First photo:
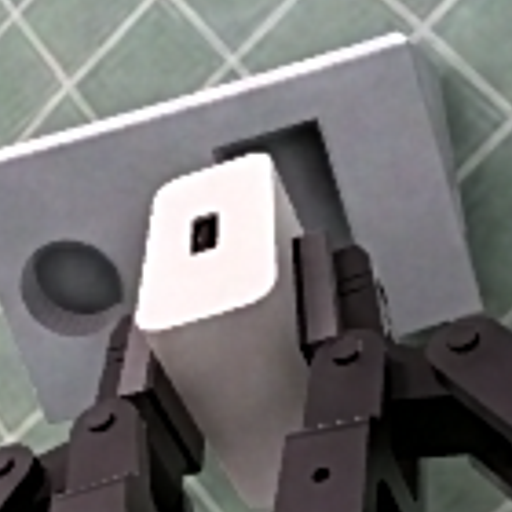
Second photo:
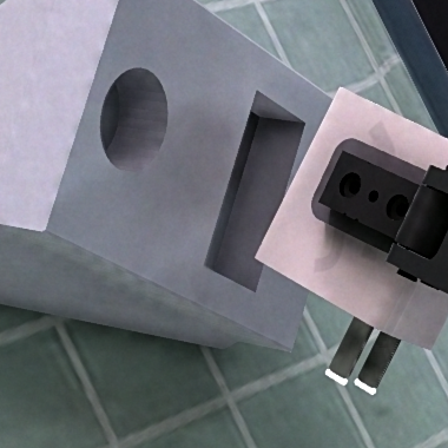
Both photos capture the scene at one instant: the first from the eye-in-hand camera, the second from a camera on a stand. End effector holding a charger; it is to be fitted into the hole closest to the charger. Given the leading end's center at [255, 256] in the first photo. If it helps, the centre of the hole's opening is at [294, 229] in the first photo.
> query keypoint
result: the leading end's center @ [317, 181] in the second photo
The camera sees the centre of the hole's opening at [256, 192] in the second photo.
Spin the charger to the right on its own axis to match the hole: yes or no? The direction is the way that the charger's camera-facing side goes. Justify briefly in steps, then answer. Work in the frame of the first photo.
Across its leading end, its midline runs from [208, 271] to [303, 241]
Matched to the hole, that would run from [207, 268] to [304, 244]
So it's rolled about 4° to the left
=> Yes

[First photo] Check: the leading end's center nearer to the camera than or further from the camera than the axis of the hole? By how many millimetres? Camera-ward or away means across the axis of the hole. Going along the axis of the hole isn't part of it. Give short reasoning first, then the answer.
The first photo: leading end at [255, 256], hole at [294, 229]
The second photo: leading end at [317, 181], hole at [256, 192]
Let g be the gap along the axis, d the offset away from the first photo's camera, and s the offset to the right in the first photo
s ≈ -8.8 mm
In the first photo it looks 5.4 mm out along the axis: 0.29 g + 0.95 d + 0.06 s = 5.4
In the second photo it looks 15.5 mm out along the axis: 0.81 g - 0.28 d + 0.51 s = 15.5
Solving: g = 24.3 mm, d = -1.2 mm
=> 1.2 mm nearer

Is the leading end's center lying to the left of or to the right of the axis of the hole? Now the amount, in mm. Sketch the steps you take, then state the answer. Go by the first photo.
Leading end at [255, 256], hole at [294, 229]
Gap along the axis ≈ 24.1 mm
Pushed straight in, it lands at [257, 225]
Its miss has a component of 36.8 px to the left
Scale that way ≈ 4.17 px/mm
Offset = 36.8 / 4.17 = 8.8 mm
=> 8.8 mm left

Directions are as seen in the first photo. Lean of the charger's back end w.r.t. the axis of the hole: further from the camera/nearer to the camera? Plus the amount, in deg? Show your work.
Leading end at [255, 256]
50 mm back along its center line: [257, 415]
If it were straight, that would be at [250, 348]
The difference has a component of 72.4 px further from the camera
At about 5.08 px/mm, that's 72.4 / 5.08 = 14.3 mm
Its back end leans asin(14.3 / 50) = 17° that way, so its leading end points nearer to the camera
=> 17° further
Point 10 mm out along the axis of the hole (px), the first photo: [294, 242]
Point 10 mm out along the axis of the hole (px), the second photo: [286, 197]
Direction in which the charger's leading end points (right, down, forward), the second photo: [-0.70, -0.37, 0.61]
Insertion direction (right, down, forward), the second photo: [-0.84, -0.13, 0.52]
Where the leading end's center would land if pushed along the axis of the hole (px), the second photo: [243, 170]

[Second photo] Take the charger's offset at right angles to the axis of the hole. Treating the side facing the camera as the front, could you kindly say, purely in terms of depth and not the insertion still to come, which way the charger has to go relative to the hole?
Toward the back

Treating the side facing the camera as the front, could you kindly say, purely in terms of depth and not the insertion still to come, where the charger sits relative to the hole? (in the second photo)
In front of it
